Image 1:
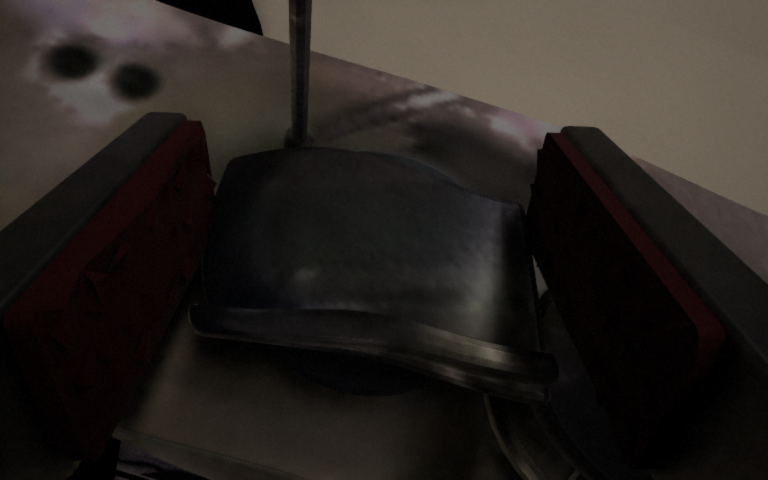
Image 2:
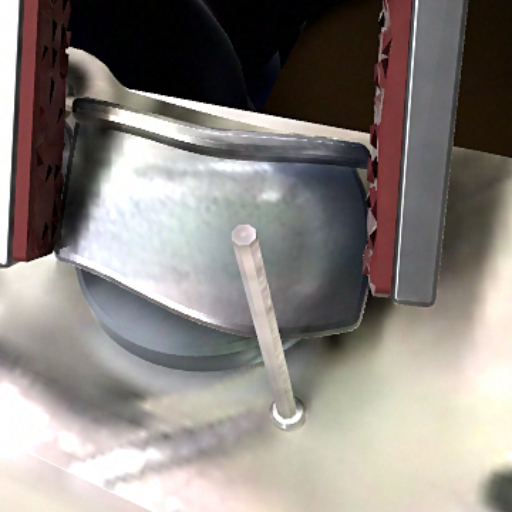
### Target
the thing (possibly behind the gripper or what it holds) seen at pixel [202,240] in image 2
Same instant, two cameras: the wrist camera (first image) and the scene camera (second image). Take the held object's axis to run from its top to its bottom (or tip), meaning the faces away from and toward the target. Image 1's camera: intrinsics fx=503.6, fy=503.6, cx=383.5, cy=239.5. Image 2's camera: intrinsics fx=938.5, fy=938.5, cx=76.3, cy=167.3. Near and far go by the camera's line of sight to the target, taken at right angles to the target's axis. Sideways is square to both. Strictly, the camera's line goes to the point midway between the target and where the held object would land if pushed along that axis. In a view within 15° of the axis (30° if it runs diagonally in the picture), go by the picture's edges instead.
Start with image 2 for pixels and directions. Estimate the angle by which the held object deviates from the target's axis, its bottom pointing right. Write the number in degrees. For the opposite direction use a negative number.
-3
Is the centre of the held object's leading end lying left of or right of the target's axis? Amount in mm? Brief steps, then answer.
Bottom at [203, 221], target at [202, 240]
Gap along the axis ≈ 4.8 mm
Pushed straight on, it lands at [207, 239]
Its miss has a component of 4.8 px right
Scale that way ≈ 6.46 px/mm
Offset = 4.8 / 6.46 = 0.7 mm
Answer: Right, 0.7 mm
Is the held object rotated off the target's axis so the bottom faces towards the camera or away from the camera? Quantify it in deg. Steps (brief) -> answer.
Bottom at [203, 221]
10 mm back along its center line: [199, 191]
If it were straight, that would be at [192, 182]
The difference has a component of 10.1 px towards the camera
At about 5.48 px/mm, that's 10.1 / 5.48 = 1.8 mm
Its top leans asin(1.8 / 10) = 10° that way, so its bottom points away from the camera
Answer: Away, 10 degrees
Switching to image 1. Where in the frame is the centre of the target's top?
[378, 263]
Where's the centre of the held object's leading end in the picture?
[377, 256]
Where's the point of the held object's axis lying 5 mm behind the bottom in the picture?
[378, 242]
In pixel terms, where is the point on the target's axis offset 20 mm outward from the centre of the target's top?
[400, 223]
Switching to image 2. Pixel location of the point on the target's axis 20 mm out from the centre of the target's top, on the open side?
[181, 160]
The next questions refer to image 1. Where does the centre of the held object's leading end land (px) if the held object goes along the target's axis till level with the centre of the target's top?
[373, 264]
